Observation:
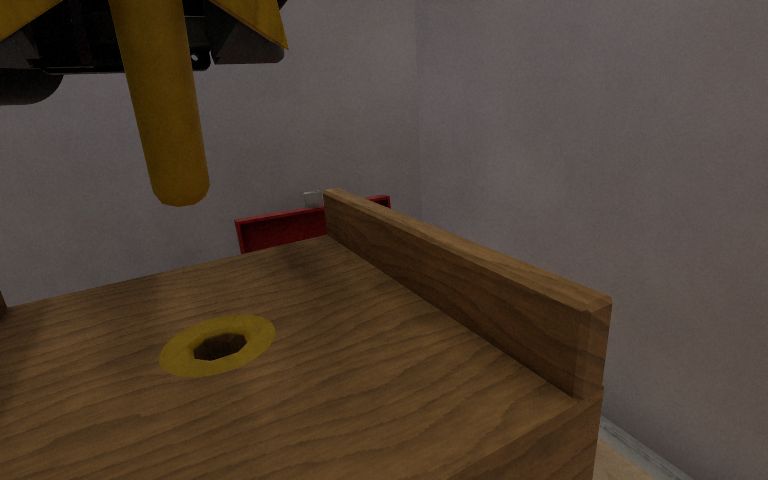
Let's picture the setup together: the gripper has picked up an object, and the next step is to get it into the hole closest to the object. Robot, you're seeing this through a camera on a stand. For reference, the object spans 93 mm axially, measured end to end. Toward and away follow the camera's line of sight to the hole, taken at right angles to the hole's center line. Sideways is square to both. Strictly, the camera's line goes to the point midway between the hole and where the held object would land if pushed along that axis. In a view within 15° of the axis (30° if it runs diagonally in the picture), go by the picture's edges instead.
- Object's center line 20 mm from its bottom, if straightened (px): x=159, y=91
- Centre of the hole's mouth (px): x=219, y=342

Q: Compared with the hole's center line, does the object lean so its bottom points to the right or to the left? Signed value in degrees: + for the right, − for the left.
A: -2

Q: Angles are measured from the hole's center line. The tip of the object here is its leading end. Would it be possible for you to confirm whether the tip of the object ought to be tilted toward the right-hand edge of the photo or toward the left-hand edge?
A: It ought to be tilted toward the right-hand edge.
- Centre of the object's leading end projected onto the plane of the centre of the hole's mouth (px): x=215, y=337

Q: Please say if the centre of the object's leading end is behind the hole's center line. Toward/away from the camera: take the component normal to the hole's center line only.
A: Yes

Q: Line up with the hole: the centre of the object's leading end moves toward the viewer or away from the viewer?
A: Toward
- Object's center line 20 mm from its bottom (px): x=163, y=94

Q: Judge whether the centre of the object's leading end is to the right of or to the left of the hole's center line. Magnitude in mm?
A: 0.6 mm left

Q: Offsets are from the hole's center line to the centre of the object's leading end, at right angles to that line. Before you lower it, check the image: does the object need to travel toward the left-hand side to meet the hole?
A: No
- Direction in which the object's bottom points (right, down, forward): [-0.08, 0.84, 0.53]

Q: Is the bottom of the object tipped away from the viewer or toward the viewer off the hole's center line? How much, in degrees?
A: 15° away

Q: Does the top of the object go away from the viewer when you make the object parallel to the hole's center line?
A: Yes
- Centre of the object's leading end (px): x=183, y=198
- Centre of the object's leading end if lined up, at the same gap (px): x=187, y=200
